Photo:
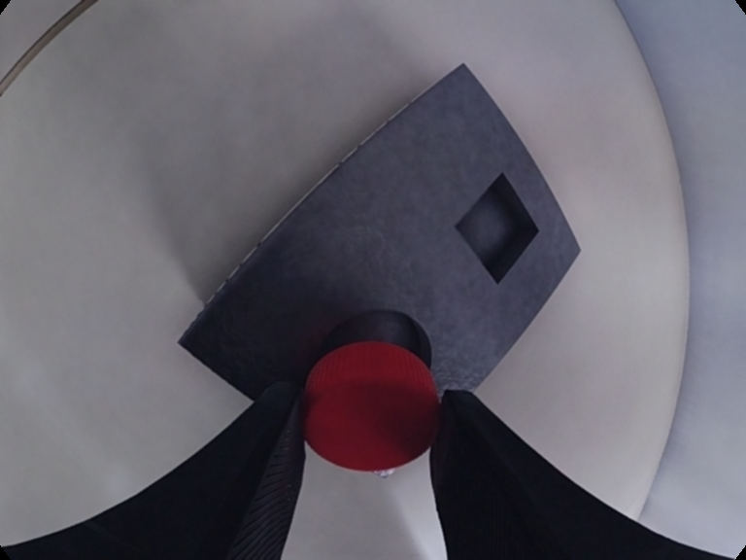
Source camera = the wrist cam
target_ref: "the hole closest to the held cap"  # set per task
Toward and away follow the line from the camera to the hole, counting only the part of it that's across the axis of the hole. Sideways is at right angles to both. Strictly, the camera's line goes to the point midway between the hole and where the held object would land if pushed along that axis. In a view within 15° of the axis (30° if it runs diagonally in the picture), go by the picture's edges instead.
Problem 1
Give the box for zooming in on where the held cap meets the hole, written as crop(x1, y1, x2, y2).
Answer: crop(220, 290, 490, 560)
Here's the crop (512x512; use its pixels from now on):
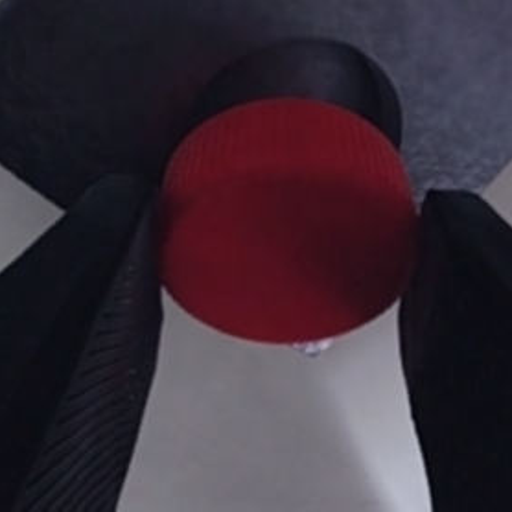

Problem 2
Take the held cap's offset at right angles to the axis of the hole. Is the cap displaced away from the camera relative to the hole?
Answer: Yes

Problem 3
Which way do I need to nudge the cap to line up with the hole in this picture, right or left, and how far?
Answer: Right, 5 mm

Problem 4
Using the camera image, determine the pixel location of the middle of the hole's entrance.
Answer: (296, 149)

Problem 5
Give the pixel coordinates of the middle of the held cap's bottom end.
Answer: (285, 203)

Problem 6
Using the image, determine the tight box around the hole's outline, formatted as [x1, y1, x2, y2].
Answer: [178, 36, 402, 246]

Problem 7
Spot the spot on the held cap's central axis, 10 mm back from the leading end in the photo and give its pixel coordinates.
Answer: (287, 259)

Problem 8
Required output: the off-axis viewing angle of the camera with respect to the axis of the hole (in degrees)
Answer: 32

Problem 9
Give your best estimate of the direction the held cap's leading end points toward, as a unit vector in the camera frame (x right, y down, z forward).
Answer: [-0.02, -0.31, 0.95]

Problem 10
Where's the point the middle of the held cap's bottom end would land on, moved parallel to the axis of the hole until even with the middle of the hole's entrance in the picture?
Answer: (271, 179)
